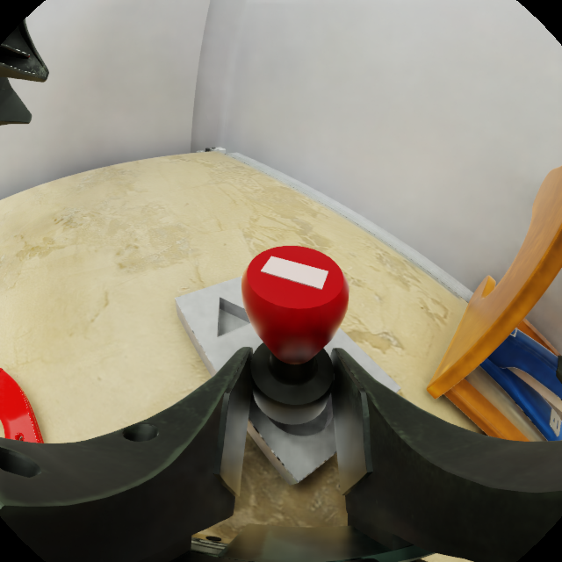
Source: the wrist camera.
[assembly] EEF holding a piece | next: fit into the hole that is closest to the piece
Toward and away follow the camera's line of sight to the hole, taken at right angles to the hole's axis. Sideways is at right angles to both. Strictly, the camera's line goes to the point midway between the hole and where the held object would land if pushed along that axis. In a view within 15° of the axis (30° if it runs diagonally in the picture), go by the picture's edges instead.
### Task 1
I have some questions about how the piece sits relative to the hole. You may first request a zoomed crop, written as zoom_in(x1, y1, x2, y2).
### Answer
zoom_in(170, 250, 450, 530)
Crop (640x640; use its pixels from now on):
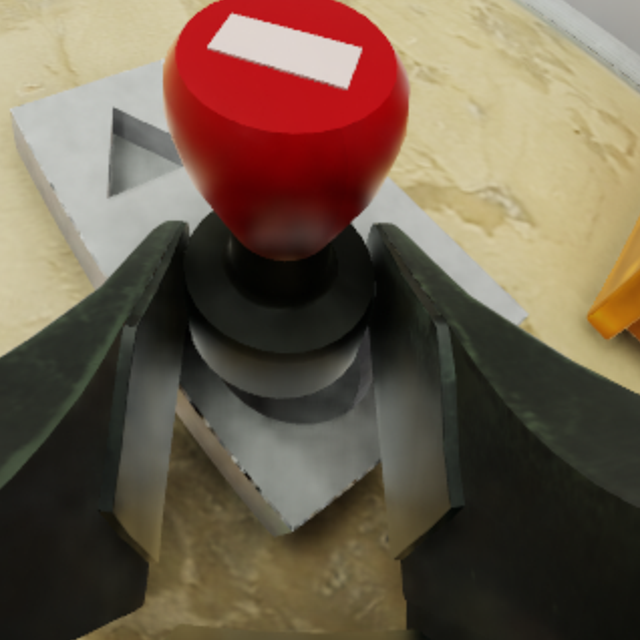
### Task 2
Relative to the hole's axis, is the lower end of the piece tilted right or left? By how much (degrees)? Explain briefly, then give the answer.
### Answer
Lower end at (274, 318)
50 mm back along its center line: (273, 168)
If it were straight, that would be at (342, 177)
The difference has a component of 64.7 px left
At about 6.58 px/mm, that's 64.7 / 6.58 = 9.8 mm
Its upper end leans asin(9.8 / 50) = 11° that way, so its lower end points right
So: right, 11°
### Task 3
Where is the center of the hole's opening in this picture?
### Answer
(293, 340)
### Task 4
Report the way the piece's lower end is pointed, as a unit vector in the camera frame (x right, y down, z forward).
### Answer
[0.03, 0.78, 0.62]
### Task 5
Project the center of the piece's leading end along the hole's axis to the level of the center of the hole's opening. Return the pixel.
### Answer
(270, 327)
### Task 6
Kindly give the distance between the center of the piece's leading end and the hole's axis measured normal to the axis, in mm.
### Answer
6.0 mm
